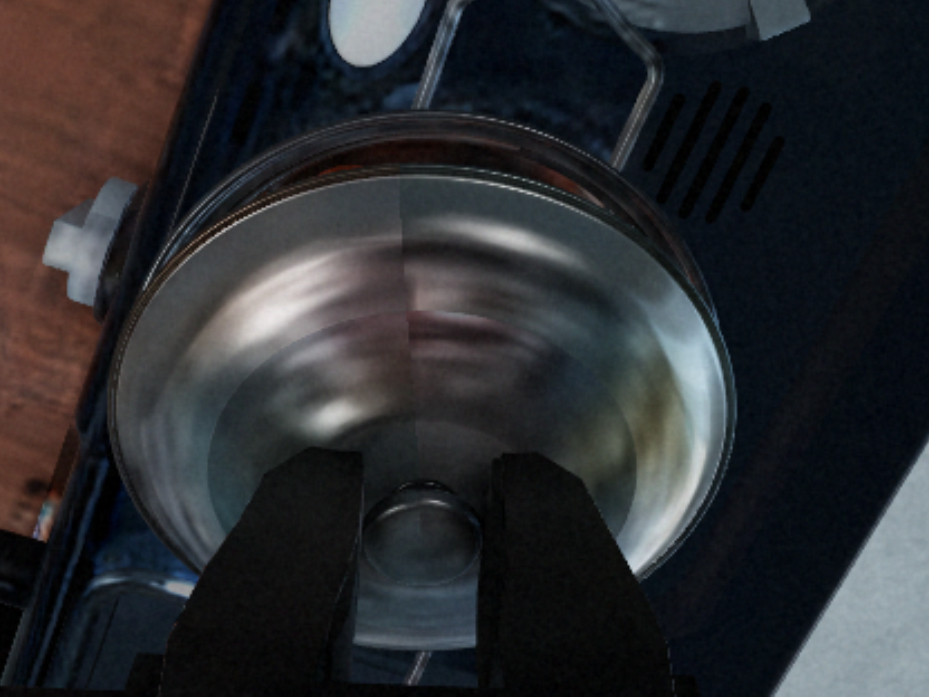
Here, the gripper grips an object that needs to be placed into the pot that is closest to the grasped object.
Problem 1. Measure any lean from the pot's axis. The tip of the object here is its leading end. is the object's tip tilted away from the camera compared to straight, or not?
no
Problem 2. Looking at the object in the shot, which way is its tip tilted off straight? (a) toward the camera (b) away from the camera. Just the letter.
a
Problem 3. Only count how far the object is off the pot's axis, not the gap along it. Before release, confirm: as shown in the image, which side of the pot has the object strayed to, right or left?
Left
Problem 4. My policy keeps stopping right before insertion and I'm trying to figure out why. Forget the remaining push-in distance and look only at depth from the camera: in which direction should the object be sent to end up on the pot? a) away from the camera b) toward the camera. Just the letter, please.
a
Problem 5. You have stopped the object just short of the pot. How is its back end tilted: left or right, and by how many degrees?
Left, 2°
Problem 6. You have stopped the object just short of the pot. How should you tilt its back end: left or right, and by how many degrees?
Right, 2°
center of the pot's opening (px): [428, 406]
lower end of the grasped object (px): [424, 435]
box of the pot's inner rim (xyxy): [133, 122, 713, 643]
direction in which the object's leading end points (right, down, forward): [-0.03, -0.53, 0.85]
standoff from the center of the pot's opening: 13.9 mm
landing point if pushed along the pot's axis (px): [423, 395]
